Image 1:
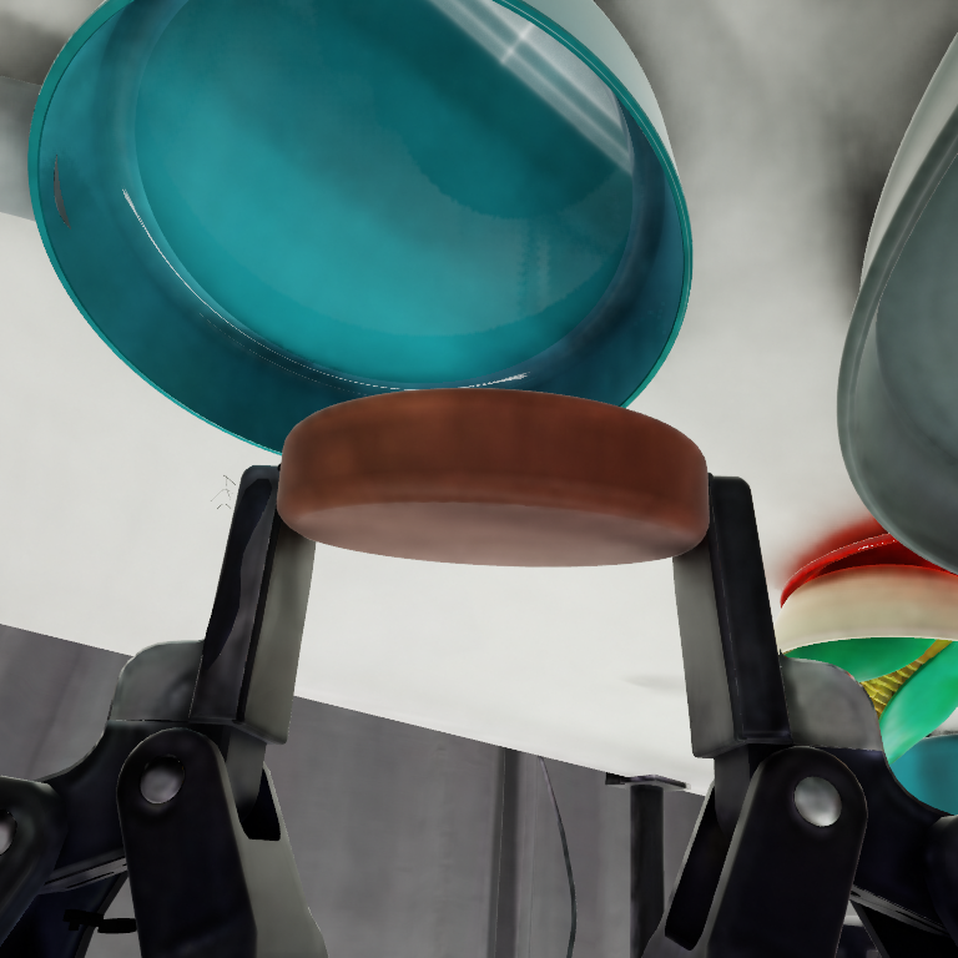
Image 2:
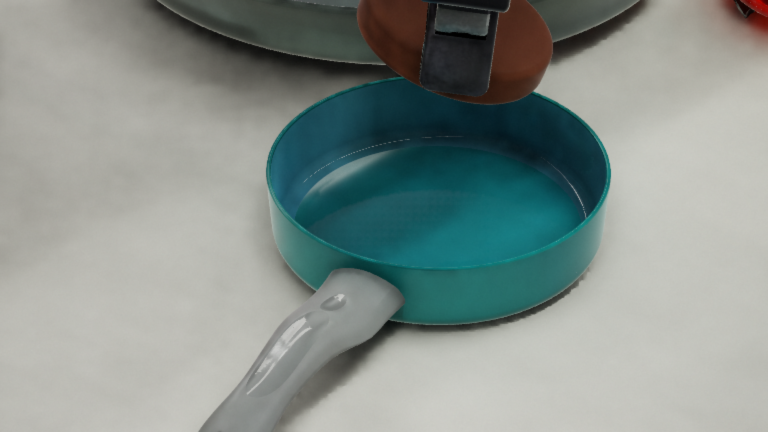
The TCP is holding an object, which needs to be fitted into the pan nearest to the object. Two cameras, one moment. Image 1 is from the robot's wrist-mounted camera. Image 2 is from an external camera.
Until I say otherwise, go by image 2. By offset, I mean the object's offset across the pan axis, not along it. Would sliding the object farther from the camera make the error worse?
Yes

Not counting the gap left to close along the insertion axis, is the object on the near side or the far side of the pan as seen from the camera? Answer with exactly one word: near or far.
far

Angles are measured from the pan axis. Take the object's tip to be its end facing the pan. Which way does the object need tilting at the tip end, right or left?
Right

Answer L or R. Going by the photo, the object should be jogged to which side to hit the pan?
L

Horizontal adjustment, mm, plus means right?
-3 mm

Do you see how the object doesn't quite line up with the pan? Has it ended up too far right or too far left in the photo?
It's ended up too far right.
